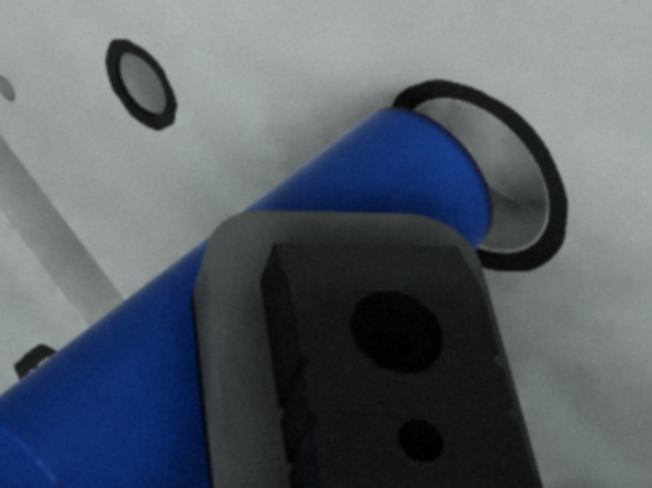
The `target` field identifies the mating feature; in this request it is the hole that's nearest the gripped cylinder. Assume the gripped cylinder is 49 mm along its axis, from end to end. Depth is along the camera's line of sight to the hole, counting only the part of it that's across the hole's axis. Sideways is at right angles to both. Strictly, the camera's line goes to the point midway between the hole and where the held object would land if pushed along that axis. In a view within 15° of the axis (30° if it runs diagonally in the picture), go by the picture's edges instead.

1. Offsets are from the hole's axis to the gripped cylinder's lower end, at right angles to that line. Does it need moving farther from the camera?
Yes.
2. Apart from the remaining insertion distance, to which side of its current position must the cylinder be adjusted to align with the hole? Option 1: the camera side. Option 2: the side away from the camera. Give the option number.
2
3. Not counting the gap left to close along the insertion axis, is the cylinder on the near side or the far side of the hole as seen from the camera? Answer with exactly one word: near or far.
near
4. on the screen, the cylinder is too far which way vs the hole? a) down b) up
b
